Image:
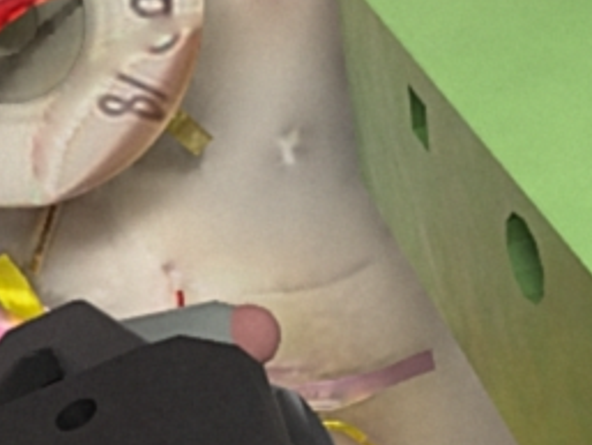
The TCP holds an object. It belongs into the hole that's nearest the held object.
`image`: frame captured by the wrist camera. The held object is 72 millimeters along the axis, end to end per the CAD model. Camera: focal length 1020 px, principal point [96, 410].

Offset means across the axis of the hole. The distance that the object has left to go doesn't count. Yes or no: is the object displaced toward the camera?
No
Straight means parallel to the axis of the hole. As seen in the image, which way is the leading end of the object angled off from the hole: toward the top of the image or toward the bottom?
bottom
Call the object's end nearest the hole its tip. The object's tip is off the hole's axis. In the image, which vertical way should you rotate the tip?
Up
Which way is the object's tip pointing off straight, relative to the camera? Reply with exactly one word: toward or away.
toward
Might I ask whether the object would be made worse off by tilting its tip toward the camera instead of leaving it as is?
Yes
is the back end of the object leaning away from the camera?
yes
